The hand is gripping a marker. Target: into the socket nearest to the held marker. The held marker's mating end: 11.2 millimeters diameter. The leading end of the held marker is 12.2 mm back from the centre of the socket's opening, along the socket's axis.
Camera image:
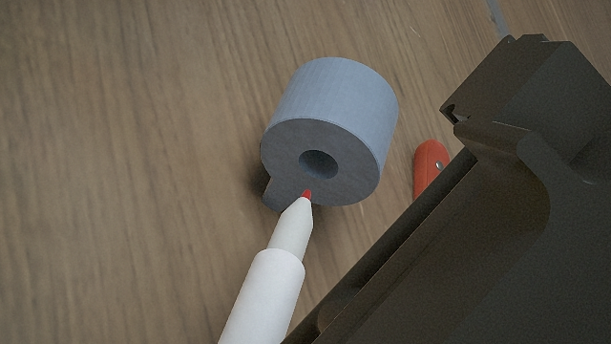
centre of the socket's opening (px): (318, 164)
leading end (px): (308, 190)
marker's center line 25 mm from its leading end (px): (290, 238)
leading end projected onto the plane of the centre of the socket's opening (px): (318, 165)
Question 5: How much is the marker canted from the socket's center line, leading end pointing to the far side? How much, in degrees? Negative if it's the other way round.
+11.7
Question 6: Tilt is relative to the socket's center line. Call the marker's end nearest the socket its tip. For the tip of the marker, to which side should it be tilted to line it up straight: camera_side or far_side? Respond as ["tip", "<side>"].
["tip", "camera_side"]
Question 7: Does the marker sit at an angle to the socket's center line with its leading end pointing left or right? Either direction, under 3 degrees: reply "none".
none
